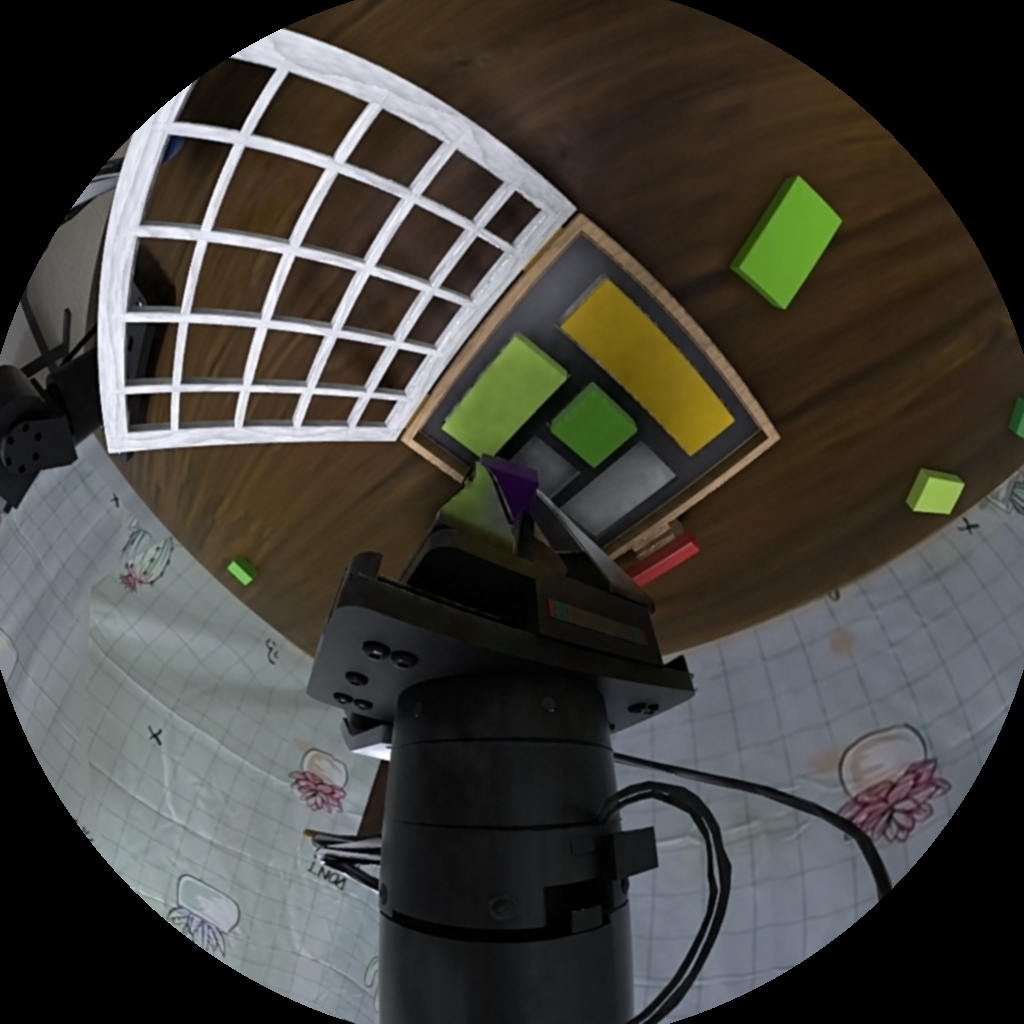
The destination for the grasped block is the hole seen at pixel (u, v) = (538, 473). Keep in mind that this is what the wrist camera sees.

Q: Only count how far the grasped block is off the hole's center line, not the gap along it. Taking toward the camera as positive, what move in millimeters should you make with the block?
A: 3.6 mm
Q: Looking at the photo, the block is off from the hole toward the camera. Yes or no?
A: No
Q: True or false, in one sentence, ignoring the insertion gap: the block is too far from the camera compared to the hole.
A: True, it is too far from the camera.
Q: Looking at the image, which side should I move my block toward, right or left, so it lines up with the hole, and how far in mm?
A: Right, 16.5 mm
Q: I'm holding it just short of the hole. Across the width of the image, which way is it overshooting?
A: To the left.
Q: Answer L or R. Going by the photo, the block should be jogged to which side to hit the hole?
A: R
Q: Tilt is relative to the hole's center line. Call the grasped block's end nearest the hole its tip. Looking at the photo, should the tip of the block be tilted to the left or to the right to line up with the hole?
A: To the right.
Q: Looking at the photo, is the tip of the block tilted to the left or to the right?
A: To the left.
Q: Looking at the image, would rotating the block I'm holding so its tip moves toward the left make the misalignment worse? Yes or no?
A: Yes
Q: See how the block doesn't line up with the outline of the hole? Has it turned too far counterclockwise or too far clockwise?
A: counterclockwise
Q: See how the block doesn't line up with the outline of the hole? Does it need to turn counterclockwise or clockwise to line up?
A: clockwise
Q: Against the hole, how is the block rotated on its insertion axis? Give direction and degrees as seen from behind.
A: Anticlockwise 16°
